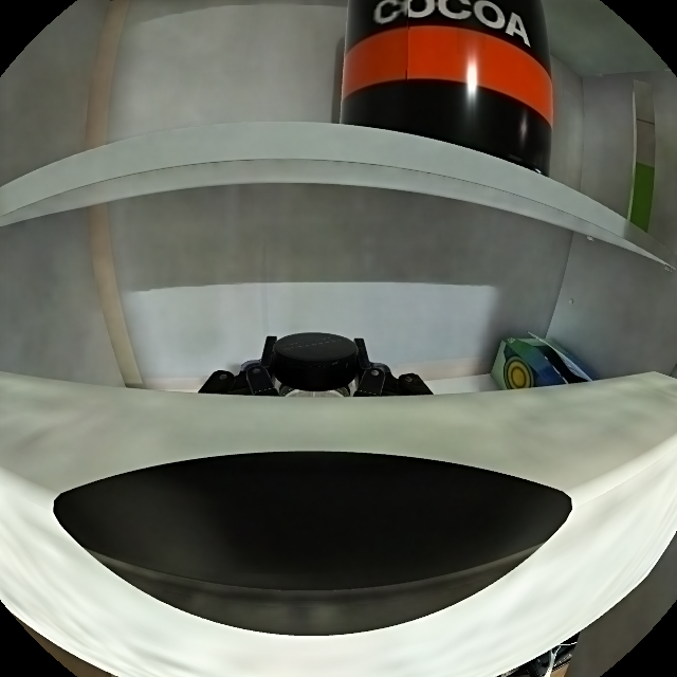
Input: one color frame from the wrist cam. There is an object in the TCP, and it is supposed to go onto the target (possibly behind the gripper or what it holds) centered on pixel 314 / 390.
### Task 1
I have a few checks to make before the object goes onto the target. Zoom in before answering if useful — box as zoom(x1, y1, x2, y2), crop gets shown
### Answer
zoom(230, 300, 390, 460)
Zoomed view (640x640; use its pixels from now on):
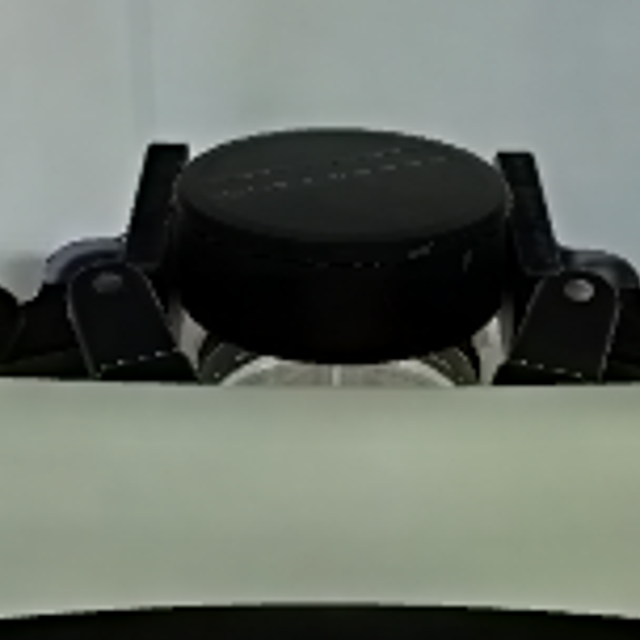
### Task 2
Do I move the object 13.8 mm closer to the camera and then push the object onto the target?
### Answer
Not yet. Tilt the object's back end 9° closer to the camera, pivoting on its lower end. Then make that move, and guide it straight on.
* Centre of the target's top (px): (338, 362)
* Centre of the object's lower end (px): (340, 286)
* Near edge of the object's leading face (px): (339, 367)
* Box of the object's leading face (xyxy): [176, 223, 503, 367]
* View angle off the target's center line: 52°
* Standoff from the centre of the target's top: 5.2 mm
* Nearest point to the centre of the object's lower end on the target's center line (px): (338, 335)
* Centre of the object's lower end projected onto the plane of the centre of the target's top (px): (339, 312)
